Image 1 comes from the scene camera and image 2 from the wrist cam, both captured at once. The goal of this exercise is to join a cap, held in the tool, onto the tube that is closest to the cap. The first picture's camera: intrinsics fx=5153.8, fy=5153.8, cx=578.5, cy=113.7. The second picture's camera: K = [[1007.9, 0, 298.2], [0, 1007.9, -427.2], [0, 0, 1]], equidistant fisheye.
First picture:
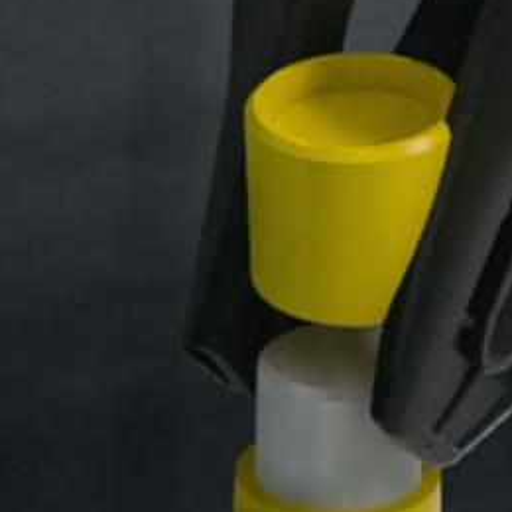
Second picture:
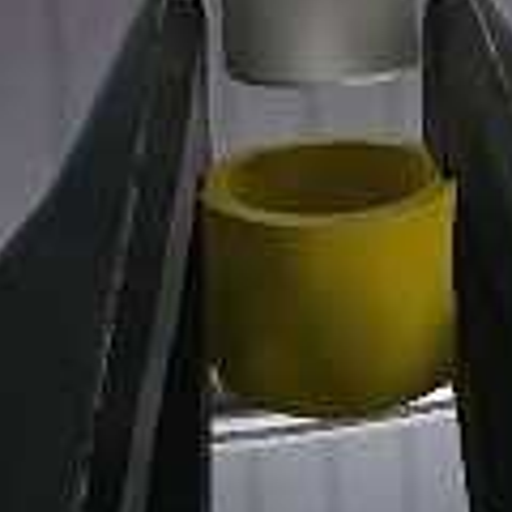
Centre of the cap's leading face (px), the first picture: (361, 269)
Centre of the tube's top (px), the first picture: (341, 355)
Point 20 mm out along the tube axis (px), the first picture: (346, 201)
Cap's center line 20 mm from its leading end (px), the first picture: (356, 119)
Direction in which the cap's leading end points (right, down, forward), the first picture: [0.00, 0.88, 0.48]
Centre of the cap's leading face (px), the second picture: (327, 175)
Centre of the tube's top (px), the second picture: (322, 73)
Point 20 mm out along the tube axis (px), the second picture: (331, 254)
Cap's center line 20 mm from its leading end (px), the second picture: (338, 342)
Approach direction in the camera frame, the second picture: [-0.05, -0.95, 0.32]
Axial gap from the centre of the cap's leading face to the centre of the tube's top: 10.2 mm
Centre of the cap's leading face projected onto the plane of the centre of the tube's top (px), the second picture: (322, 78)
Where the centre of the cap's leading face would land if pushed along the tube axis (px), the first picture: (358, 347)
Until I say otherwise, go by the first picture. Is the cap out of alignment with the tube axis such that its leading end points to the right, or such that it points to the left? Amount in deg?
Right, 3 degrees
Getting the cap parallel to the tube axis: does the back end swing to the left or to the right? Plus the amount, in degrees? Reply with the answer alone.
Right, 3 degrees
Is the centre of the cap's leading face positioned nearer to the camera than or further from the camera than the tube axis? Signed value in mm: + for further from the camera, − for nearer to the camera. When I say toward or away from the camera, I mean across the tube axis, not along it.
2.3
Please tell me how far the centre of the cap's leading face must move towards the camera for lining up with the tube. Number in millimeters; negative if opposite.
2.3
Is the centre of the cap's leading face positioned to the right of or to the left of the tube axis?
Right
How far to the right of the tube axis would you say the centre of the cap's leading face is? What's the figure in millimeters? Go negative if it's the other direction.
1.9
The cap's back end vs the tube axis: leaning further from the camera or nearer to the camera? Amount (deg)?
Nearer, 5 degrees
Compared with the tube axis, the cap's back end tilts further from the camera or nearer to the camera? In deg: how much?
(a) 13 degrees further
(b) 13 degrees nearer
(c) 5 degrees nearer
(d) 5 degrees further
c
